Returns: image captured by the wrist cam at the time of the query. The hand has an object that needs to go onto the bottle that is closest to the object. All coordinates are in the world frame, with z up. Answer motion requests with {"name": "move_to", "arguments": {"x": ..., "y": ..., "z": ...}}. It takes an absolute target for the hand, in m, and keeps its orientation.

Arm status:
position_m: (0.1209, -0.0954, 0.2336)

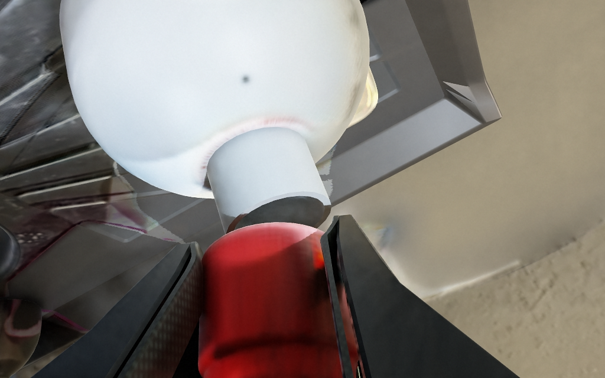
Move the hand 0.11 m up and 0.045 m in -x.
{"name": "move_to", "arguments": {"x": 0.0759, "y": -0.0954, "z": 0.3436}}
